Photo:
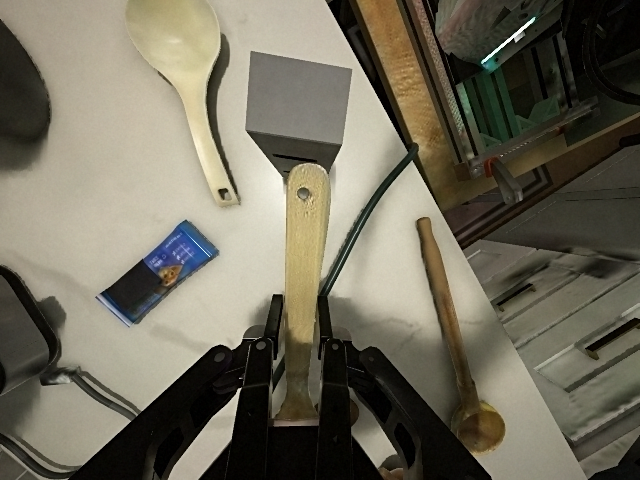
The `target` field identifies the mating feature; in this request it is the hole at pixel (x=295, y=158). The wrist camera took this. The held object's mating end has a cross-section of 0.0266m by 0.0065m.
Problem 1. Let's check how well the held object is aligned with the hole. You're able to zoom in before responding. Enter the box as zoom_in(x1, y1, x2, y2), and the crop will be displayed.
zoom_in(190, 120, 430, 360)
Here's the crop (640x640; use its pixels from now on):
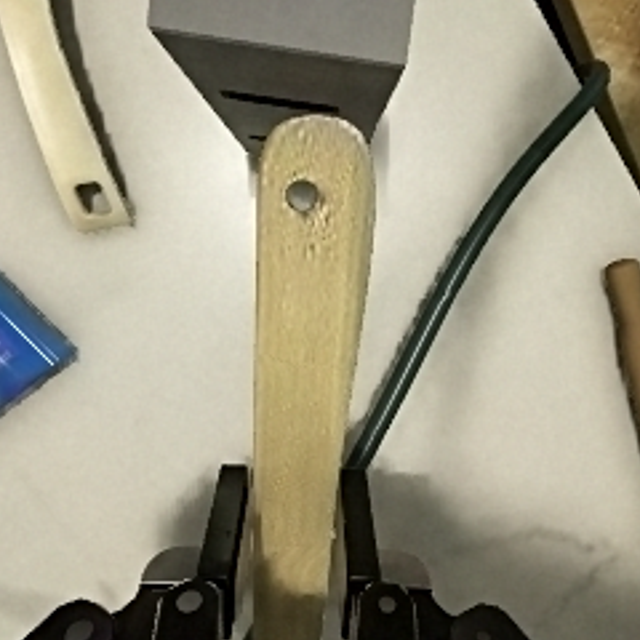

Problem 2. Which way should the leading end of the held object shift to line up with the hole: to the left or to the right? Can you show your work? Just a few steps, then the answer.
Leading end at (320, 115), hole at (280, 102)
Gap along the axis ≈ 6.0 mm
Pushed straight in, it lands at (323, 87)
Its miss has a component of 41.3 px to the right
Scale that way ≈ 4.15 px/mm
Offset = 41.3 / 4.15 = 10.0 mm
Final answer: left

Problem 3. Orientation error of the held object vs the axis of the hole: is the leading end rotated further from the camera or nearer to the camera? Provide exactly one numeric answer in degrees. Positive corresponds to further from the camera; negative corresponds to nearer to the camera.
-8

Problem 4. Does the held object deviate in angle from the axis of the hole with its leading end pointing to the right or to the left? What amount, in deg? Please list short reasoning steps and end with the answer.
Leading end at (320, 115)
50 mm back along its center line: (309, 324)
If it were straight, that would be at (296, 330)
The difference has a component of 14.3 px to the right
At about 4.04 px/mm, that's 14.3 / 4.04 = 3.5 mm
Its tail end leans asin(3.5 / 50) = 4° that way, so its leading end points to the left
Final answer: left, 4°

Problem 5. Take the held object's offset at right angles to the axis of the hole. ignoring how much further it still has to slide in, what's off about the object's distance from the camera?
it's too close

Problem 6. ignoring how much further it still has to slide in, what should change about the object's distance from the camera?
make it farther

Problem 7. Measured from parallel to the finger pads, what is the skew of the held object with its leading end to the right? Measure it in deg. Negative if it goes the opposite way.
-1
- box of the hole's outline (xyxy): [225, 91, 333, 112]
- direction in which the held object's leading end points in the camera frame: [0.07, -0.96, -0.28]
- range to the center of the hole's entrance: 14.7 cm
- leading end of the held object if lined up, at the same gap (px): (277, 126)
